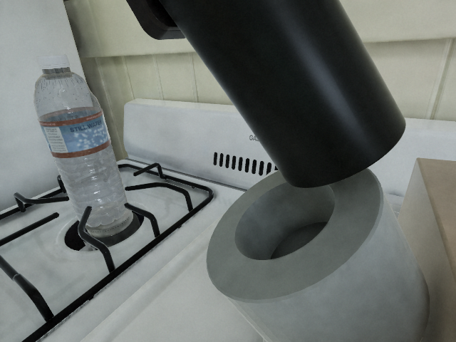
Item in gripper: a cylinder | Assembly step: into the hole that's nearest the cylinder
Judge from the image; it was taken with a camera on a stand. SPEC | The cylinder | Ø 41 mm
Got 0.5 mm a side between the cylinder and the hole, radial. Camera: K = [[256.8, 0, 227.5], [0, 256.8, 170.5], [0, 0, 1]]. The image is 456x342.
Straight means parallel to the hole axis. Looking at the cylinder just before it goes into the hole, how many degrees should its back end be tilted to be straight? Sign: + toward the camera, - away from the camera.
+4°

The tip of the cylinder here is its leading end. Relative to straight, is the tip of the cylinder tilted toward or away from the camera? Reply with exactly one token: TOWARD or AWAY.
TOWARD

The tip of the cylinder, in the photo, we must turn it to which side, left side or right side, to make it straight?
left

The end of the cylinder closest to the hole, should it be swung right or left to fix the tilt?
It should be swung left.

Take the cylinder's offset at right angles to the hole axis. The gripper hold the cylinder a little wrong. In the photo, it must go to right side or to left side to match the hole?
Left side
